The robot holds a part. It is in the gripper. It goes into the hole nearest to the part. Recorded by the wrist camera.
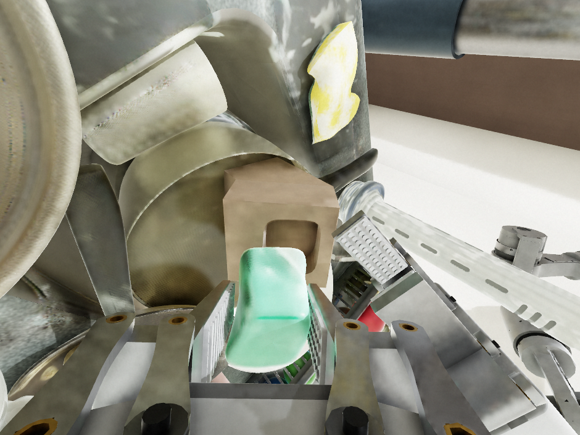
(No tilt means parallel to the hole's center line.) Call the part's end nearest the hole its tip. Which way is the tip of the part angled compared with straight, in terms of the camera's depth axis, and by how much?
Toward the camera, 3.4°
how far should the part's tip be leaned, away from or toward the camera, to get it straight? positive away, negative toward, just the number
+3.4°
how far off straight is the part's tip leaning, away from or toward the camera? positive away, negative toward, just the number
-3.4°
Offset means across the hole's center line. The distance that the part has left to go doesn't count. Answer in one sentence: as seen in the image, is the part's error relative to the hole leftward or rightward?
Its error is leftward.
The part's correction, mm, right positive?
10.4 mm
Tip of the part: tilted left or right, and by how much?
Left by 3.4°
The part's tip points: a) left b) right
a
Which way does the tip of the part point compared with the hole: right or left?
Left
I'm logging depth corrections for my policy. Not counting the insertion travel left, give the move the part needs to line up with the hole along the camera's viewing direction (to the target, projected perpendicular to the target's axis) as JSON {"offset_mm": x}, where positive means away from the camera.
{"offset_mm": -1.4}
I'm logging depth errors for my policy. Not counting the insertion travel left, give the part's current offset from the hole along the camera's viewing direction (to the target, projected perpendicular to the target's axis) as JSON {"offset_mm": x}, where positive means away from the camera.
{"offset_mm": 1.4}
